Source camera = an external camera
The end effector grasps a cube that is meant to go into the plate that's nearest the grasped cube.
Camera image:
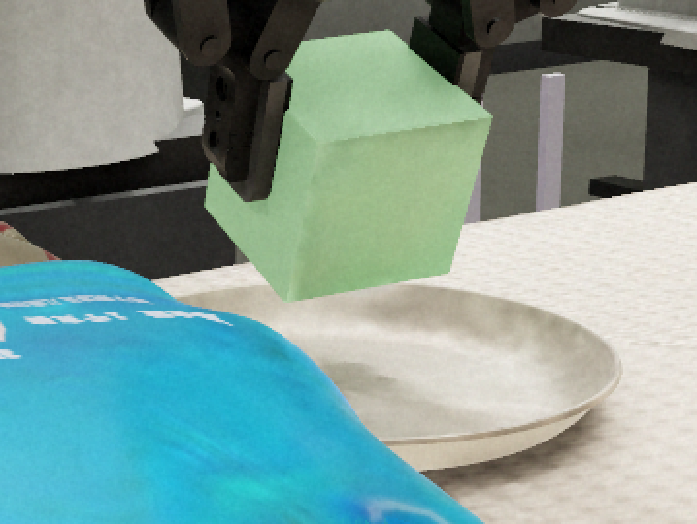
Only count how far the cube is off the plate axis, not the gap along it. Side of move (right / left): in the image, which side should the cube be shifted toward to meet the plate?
Right

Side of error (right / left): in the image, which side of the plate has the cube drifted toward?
Left

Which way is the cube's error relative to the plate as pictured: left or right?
Left

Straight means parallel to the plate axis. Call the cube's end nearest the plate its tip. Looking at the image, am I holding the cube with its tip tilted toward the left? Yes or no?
Yes

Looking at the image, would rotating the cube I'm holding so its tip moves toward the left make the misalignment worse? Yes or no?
Yes

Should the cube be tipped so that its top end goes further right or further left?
left

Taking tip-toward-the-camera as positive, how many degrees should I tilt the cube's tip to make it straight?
18 degrees

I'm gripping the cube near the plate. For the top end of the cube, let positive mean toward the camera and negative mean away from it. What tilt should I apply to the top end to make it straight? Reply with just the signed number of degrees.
-18

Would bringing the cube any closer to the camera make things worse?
No
